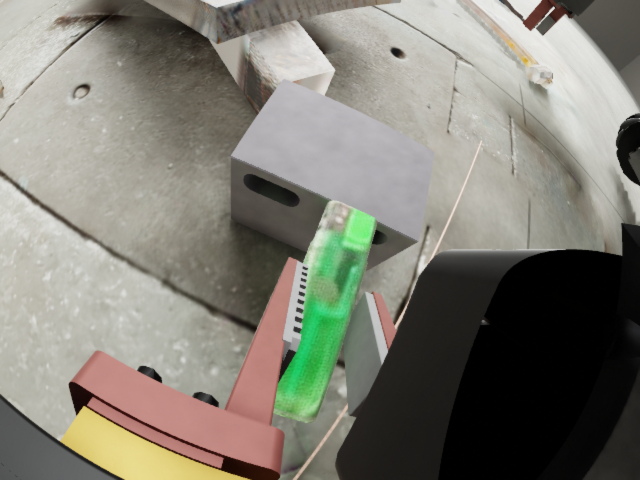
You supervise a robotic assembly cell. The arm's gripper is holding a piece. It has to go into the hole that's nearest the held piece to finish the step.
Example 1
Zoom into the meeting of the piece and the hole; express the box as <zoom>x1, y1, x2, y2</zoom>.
<zoom>220, 120, 530, 430</zoom>
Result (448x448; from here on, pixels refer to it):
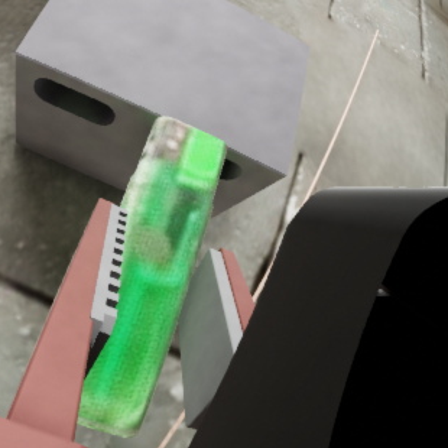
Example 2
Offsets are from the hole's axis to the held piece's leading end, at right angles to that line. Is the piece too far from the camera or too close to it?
Too close to the camera, by 12 mm.
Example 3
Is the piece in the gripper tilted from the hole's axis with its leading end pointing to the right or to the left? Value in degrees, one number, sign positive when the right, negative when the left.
-0.5
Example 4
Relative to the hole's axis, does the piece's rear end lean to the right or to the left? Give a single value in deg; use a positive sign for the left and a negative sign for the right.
-0.5
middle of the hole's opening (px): [201, 159]
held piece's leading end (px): [190, 136]
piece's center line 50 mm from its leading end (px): [132, 309]
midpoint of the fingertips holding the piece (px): [152, 259]
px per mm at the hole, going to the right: 3.3
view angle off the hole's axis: 63.0°
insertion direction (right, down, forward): [0.33, -0.86, 0.39]
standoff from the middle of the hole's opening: 0 mm
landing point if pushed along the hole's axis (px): [190, 135]
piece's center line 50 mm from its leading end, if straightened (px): [130, 309]
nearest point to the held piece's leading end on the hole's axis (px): [200, 160]
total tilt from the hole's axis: 0.7°
